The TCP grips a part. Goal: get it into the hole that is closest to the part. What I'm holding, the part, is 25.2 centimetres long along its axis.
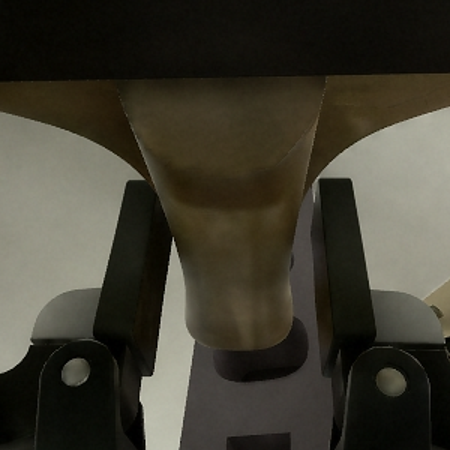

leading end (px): (238,310)
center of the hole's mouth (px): (259,346)
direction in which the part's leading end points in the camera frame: [0.03, 0.50, 0.87]
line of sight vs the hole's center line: 38.4°
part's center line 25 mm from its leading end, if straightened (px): (216,253)
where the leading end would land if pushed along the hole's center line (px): (260,365)

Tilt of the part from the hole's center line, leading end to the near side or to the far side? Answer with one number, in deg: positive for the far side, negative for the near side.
+23.9

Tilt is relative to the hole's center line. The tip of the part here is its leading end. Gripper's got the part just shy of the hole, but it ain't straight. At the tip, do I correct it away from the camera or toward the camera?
Toward

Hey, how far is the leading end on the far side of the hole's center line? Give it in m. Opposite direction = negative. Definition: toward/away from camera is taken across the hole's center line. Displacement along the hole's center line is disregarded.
-0.0077

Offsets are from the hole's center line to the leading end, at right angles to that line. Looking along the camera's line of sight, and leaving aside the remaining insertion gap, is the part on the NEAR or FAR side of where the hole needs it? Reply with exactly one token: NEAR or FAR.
NEAR
